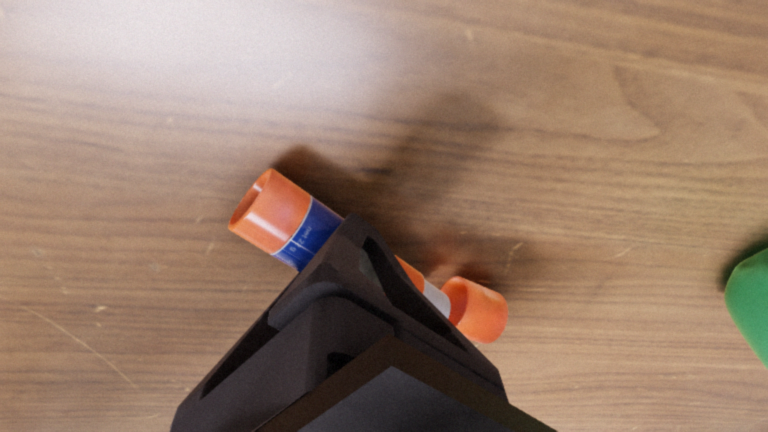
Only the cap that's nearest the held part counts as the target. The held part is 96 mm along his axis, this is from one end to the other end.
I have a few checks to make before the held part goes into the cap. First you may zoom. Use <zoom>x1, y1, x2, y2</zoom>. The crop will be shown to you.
<zoom>200, 92, 540, 432</zoom>
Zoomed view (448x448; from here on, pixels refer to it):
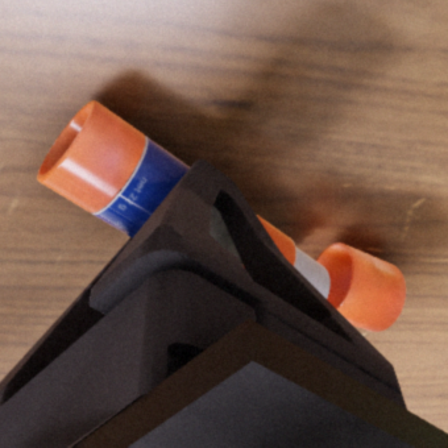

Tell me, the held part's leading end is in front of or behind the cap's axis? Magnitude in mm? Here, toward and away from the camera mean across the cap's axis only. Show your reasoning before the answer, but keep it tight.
Leading end at (303, 295), cap at (329, 278)
Gap along the axis ≈ 11.2 mm
Pushed straight in, it lands at (329, 303)
Its miss has a component of 7.5 px toward the viewer
Scale that way ≈ 1.61 px/mm
Offset = 7.5 / 1.61 = 4.7 mm
Final answer: 4.7 mm in front

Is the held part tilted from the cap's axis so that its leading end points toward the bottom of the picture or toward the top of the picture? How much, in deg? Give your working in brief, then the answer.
Leading end at (303, 295)
50 mm back along its center line: (193, 223)
If it were straight, that would be at (174, 250)
The difference has a component of 31.9 px toward the top of the picture
At about 3.25 px/mm, that's 31.9 / 3.25 = 9.8 mm
Its rear end leans asin(9.8 / 50) = 11° that way, so its leading end points toward the bottom of the picture
Final answer: 11° down

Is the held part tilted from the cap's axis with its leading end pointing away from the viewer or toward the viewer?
Away

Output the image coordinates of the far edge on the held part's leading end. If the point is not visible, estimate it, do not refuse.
(284, 286)

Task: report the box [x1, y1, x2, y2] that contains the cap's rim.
[308, 245, 352, 313]

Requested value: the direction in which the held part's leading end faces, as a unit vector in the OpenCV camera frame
[0.72, 0.54, 0.42]

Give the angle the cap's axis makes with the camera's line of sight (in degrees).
56
